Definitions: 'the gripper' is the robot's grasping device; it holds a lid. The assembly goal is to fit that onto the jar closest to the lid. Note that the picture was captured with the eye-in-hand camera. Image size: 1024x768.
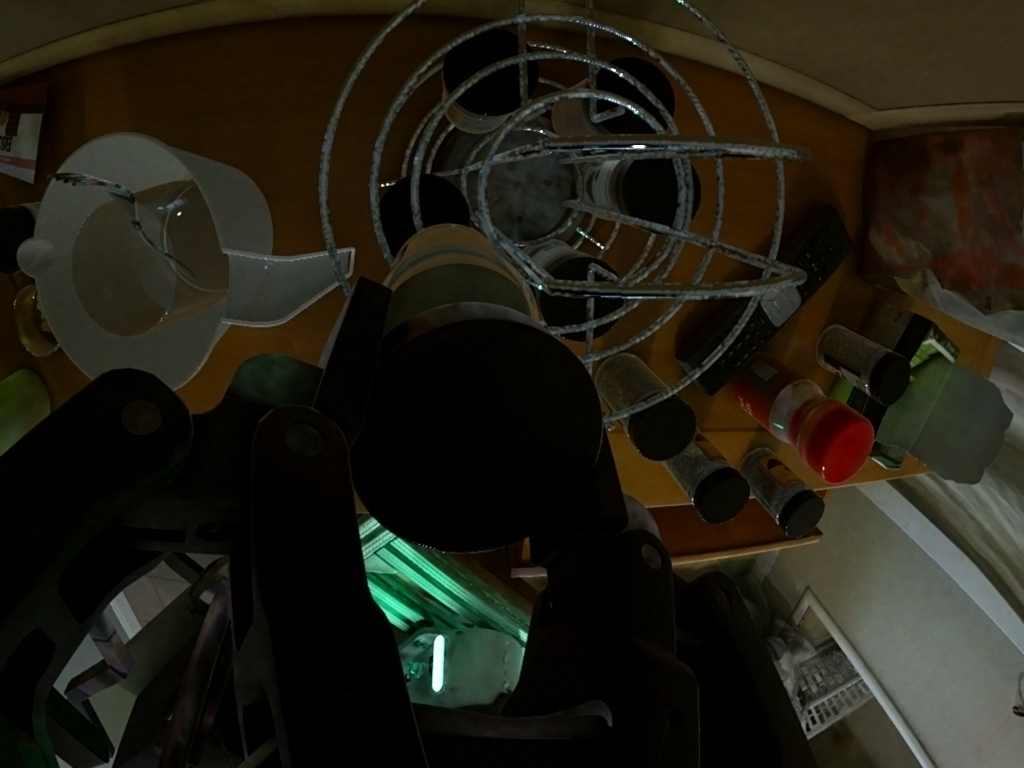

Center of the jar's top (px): (455, 333)
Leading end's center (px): (466, 419)
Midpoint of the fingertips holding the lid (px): (464, 363)
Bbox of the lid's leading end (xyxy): [346, 302, 577, 516]
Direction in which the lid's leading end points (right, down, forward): [-0.27, -0.36, 0.89]
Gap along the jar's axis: 36.5 mm
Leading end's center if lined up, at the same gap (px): (463, 392)
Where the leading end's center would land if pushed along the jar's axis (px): (458, 354)
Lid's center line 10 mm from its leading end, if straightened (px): (470, 446)

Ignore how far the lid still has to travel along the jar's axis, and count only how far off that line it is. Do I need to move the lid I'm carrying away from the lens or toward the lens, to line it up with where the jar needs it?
I need to move it toward the lens.

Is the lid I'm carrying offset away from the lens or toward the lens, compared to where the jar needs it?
It's offset away from the lens.

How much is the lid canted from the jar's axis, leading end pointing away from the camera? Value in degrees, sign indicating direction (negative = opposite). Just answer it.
1

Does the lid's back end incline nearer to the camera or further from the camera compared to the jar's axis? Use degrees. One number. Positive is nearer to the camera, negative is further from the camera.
1

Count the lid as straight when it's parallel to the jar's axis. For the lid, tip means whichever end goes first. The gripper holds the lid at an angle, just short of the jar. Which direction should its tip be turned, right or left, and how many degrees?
Right, 7 degrees
